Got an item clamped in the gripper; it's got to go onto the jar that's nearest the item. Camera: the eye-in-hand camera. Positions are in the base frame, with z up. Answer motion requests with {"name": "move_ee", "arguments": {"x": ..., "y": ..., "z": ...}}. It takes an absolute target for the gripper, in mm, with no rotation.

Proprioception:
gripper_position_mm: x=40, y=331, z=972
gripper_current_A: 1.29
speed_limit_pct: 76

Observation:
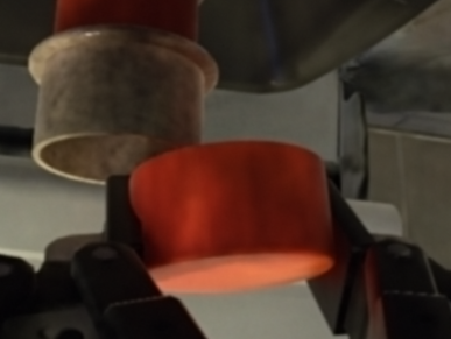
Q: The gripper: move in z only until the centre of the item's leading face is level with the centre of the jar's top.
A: {"name": "move_ee", "arguments": {"x": 40, "y": 331, "z": 969}}
